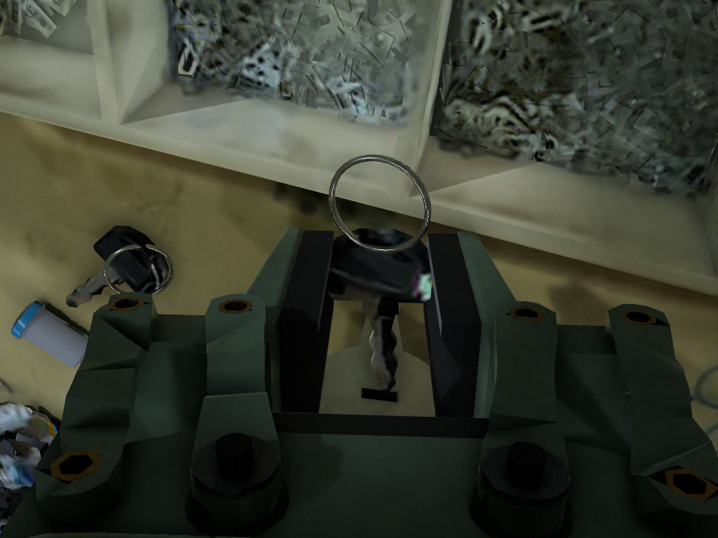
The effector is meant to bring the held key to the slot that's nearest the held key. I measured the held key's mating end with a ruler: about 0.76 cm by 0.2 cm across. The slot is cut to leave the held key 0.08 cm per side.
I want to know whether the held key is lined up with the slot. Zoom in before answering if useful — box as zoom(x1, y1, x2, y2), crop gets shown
zoom(330, 310, 450, 430)
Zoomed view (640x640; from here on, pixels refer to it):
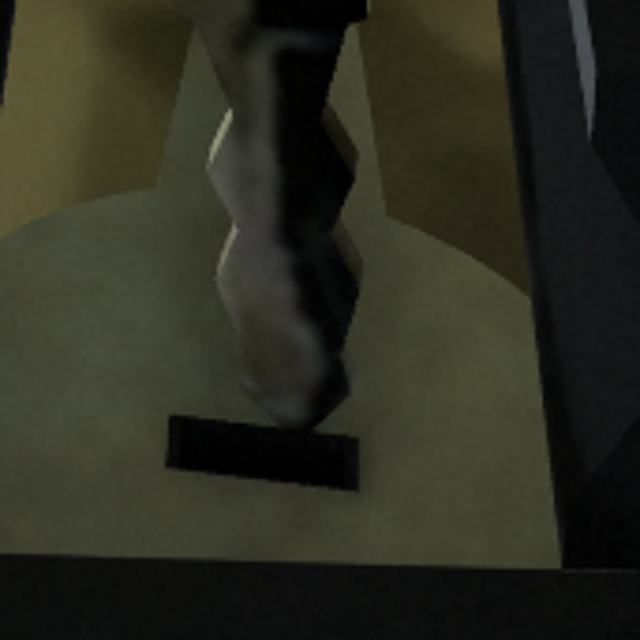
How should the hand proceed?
Swing the held key's tail end 11° right and 3° to the far side, pivoting on its leading end. Roll it 5° counterclockwise, as seen from its tail end. Move the held key 2 mm left. Then guide it straight in.
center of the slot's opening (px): [262, 452]
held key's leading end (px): [299, 415]
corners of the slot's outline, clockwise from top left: [181, 418], [345, 439], [345, 486], [178, 466]
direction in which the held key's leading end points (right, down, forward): [0.07, 0.78, 0.62]
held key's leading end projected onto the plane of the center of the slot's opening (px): [290, 455]
